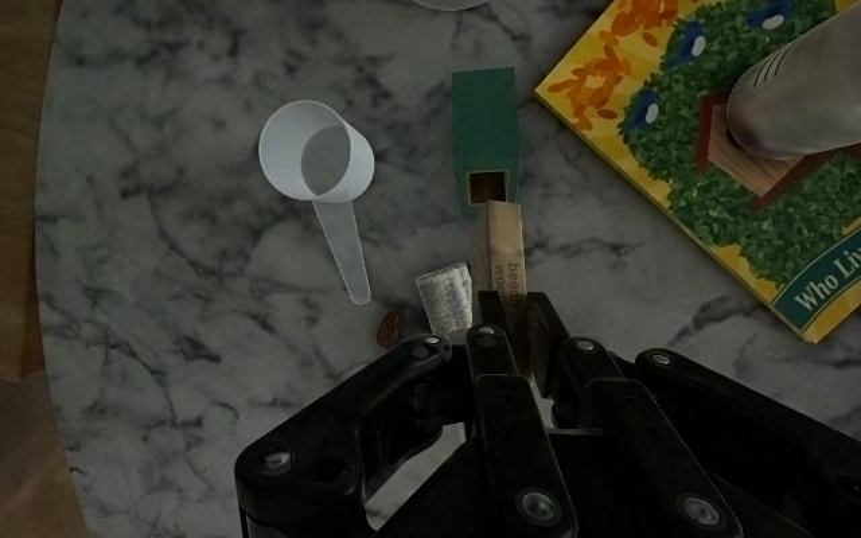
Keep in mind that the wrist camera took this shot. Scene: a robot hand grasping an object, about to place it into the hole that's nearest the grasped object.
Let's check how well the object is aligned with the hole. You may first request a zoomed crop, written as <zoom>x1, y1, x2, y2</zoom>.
<zoom>370, 110, 600, 340</zoom>
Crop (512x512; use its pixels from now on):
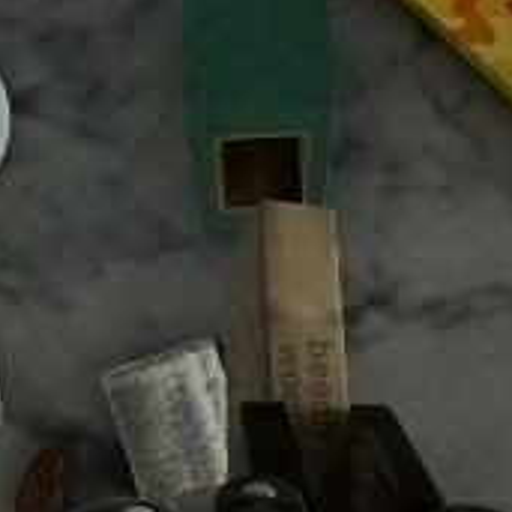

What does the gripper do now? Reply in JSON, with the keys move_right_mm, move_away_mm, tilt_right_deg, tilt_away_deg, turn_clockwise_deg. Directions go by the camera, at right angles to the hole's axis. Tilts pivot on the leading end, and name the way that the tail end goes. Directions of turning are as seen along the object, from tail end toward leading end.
{"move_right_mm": -2.3, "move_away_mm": 4.1, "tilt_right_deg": 0, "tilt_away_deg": 5, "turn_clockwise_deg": -19}

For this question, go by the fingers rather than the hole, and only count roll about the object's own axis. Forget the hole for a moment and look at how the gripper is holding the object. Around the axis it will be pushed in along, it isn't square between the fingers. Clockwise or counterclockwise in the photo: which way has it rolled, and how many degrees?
clockwise, 10 degrees

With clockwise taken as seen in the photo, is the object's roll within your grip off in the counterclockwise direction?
No

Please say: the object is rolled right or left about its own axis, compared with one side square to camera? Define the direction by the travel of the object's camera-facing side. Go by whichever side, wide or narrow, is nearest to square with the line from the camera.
right
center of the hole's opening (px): (261, 174)
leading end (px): (275, 236)
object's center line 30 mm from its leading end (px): (282, 378)
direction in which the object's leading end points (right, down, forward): [0.02, -0.91, 0.42]
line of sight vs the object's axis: 59 degrees
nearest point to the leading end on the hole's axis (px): (264, 246)
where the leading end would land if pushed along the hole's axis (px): (272, 163)
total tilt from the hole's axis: 5 degrees
